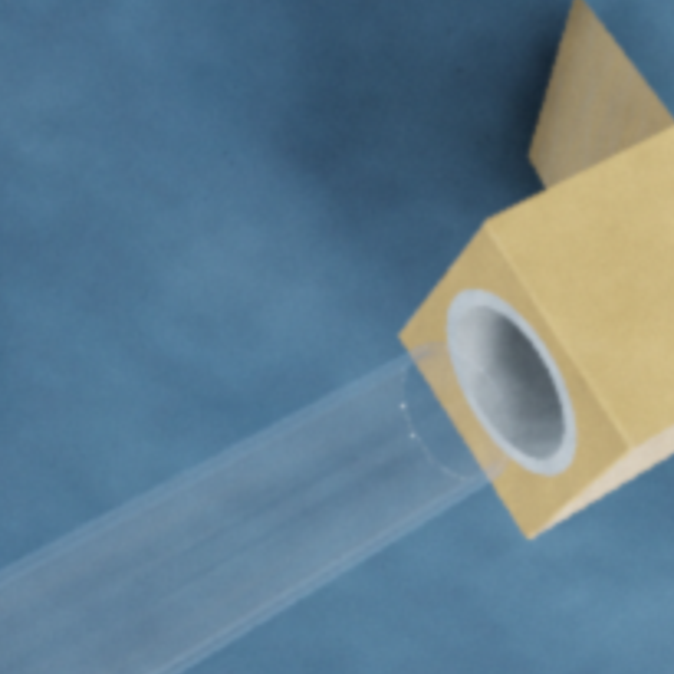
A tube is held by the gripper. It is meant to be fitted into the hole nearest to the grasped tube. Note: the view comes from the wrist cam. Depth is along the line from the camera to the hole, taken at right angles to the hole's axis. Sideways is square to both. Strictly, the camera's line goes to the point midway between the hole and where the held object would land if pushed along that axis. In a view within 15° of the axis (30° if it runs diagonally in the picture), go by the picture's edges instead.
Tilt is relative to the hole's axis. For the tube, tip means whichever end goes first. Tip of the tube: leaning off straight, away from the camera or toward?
Away
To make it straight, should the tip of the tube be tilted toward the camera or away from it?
The tip should be tilted 14° toward the camera.
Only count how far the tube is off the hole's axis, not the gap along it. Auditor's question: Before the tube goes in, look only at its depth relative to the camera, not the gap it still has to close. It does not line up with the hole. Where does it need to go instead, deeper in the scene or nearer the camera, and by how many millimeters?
Nearer the camera, 11.1 mm
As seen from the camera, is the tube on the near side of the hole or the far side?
far
